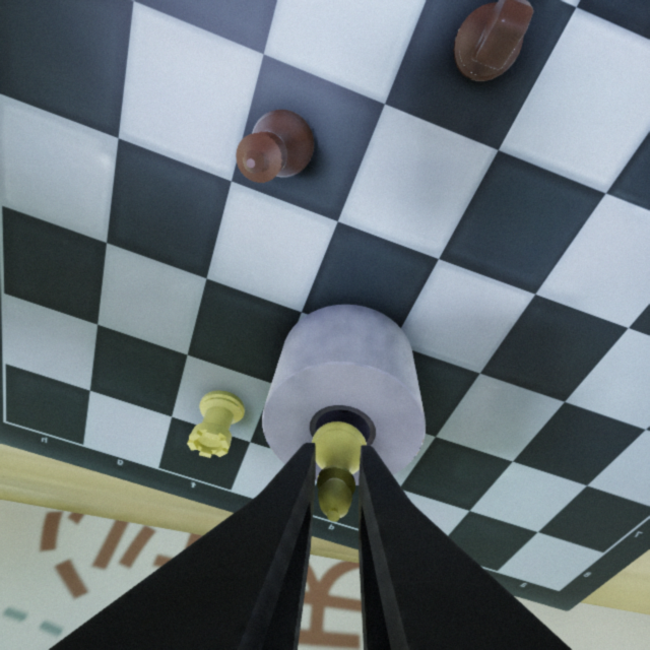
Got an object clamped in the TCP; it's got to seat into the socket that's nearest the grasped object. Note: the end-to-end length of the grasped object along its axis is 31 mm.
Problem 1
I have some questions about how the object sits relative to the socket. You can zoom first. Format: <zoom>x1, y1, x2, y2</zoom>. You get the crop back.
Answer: <zoom>220, 320, 480, 580</zoom>
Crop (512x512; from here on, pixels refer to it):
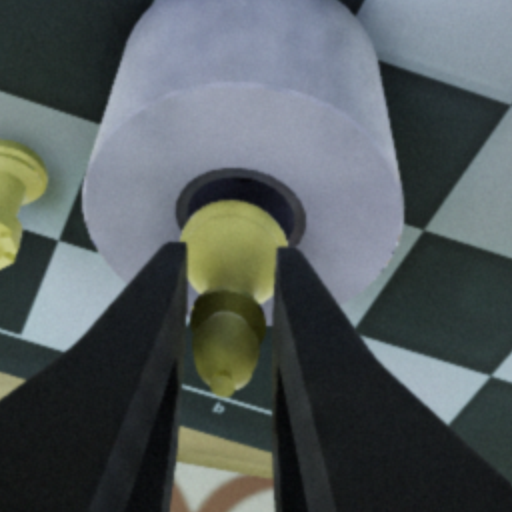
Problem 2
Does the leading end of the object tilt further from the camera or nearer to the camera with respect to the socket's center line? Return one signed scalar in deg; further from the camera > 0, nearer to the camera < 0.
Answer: 17.5
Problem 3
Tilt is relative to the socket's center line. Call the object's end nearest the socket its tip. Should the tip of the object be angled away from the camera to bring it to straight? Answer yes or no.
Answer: no
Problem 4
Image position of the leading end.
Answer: (234, 248)
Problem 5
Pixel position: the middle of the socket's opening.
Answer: (240, 218)
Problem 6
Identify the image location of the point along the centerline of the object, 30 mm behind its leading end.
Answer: (229, 371)
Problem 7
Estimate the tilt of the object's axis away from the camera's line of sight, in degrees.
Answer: 27.7°
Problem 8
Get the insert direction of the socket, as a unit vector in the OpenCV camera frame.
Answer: [0.08, -0.48, 0.87]
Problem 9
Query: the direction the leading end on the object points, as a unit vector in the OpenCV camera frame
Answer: [0.05, -0.20, 0.98]
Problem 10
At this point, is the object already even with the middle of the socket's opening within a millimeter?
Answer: no
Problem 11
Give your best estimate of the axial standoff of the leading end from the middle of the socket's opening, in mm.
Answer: 7 mm
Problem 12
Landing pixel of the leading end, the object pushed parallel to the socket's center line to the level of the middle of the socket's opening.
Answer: (236, 216)
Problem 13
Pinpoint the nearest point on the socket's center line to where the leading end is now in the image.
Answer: (238, 249)
